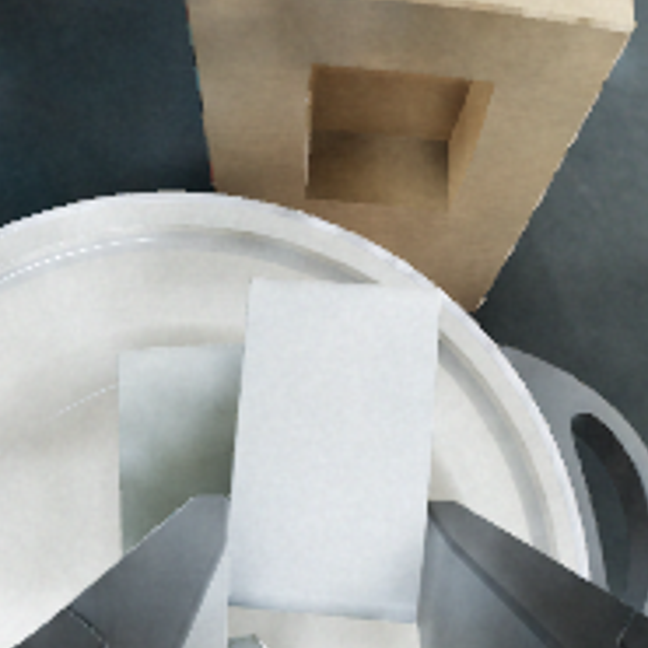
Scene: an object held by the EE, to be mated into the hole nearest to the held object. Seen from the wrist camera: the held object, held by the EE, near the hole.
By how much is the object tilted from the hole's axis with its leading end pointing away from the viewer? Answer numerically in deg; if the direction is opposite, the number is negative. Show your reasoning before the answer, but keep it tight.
If it were straight, the object would be seen about 71° from end-on
It's seen about 77° from end-on
Its rear end leans 77 - 71 = 6° away from the viewer, so its leading end points toward the viewer
Answer: -6
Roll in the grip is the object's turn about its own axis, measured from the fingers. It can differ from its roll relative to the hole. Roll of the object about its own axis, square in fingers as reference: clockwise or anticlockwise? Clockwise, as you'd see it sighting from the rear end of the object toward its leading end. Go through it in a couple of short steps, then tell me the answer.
Across its leading end, its midline runs from [269, 311] to [433, 322]
Square in the fingers, that would run from [268, 308] to [431, 325]
So it's rolled about 9° anticlockwise
Answer: Anticlockwise
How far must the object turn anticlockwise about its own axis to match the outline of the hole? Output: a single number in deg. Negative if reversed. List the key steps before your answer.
Across its leading end, its midline runs from [269, 311] to [433, 322]
Matched to the hole, that would run from [268, 309] to [432, 324]
So it's rolled about 6° anticlockwise
Answer: -6
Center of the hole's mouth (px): [389, 146]
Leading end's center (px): [350, 316]
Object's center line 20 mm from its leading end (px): [339, 473]
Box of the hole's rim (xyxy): [302, 63, 499, 212]
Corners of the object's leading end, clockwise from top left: [249, 273], [441, 284], [427, 350], [283, 340]
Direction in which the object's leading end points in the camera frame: [0.09, -1.00, 0.03]
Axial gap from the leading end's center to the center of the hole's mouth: 25.0 mm
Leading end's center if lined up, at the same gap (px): [380, 318]
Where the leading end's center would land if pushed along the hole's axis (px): [361, 144]
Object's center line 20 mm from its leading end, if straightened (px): [338, 471]
